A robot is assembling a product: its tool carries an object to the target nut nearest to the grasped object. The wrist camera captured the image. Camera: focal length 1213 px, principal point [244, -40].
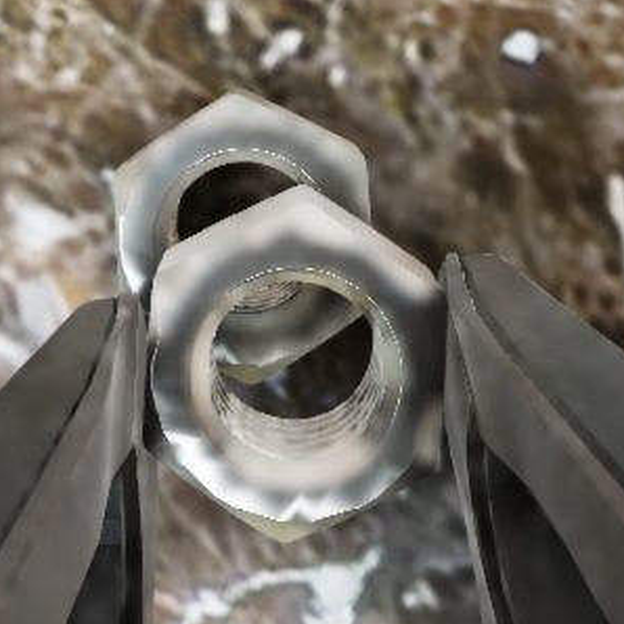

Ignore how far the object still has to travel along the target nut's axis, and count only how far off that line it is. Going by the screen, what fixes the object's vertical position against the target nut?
Bring it higher
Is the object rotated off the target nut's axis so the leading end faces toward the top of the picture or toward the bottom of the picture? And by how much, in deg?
0°
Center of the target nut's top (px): [243, 240]
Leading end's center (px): [292, 334]
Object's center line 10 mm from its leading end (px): [294, 367]
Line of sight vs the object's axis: 15°
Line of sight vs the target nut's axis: 10°
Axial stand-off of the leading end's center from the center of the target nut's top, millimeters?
Can't tell exactly from nearly end-on: roughly 0 to 7 mm. A side view would help.
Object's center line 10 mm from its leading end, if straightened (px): [294, 367]
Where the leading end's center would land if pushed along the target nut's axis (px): [291, 324]
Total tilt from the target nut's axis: 0°
